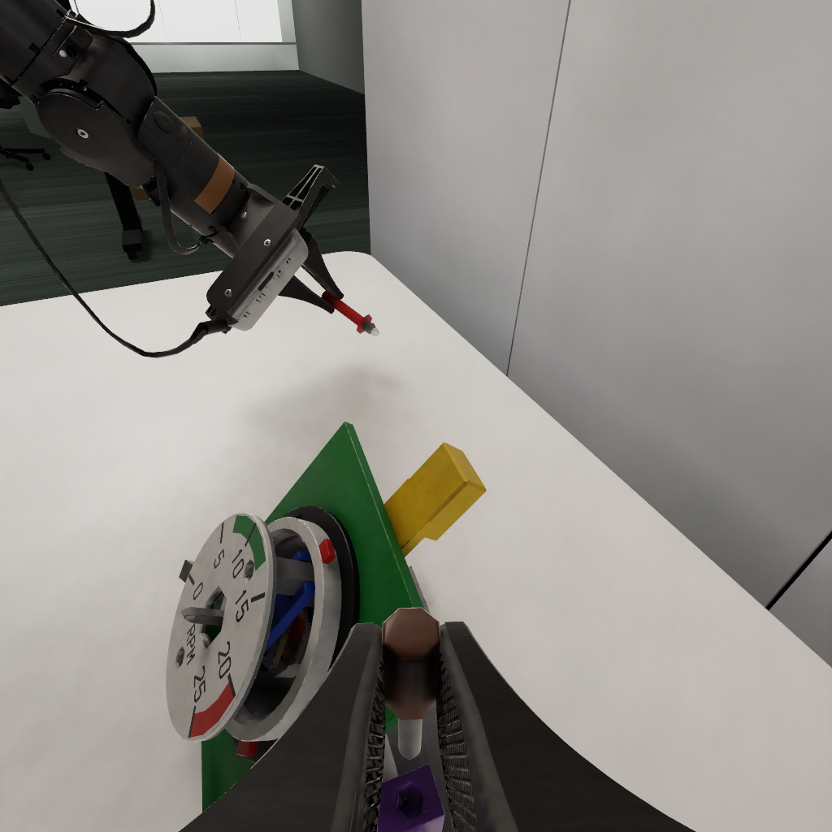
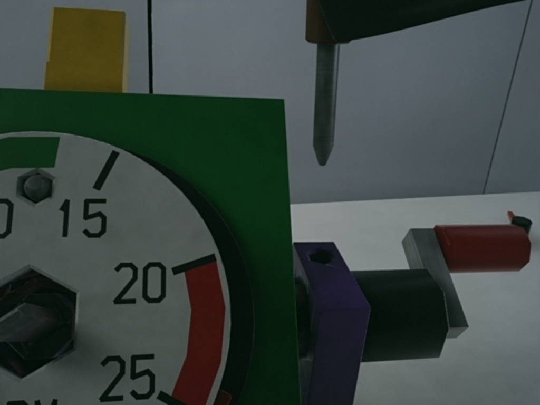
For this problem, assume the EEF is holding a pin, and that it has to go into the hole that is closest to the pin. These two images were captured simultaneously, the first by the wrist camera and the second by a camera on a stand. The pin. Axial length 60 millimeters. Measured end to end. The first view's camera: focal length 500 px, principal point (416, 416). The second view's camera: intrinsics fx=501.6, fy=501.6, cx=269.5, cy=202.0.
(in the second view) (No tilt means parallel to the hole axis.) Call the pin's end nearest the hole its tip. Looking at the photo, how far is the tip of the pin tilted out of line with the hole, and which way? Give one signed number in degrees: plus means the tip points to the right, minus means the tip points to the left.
3.6°
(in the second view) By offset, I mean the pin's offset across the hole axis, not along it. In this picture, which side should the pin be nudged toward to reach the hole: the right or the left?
It should be nudged toward the right.
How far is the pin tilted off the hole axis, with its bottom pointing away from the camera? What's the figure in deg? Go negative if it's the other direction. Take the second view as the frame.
0.0
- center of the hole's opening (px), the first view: (408, 800)
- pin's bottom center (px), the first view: (409, 755)
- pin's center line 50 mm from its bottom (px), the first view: (410, 657)
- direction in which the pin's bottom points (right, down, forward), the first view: [-0.01, 0.82, 0.58]
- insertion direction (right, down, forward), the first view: [-0.02, 0.78, 0.63]
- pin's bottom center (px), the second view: (322, 165)
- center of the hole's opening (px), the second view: (320, 255)
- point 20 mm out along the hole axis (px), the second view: (328, 196)
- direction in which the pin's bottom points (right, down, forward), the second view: [-0.01, 0.92, 0.39]
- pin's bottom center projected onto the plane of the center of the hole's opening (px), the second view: (311, 254)
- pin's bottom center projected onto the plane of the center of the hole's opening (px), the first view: (408, 789)
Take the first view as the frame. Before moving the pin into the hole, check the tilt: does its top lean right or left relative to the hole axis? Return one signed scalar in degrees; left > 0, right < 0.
0.1
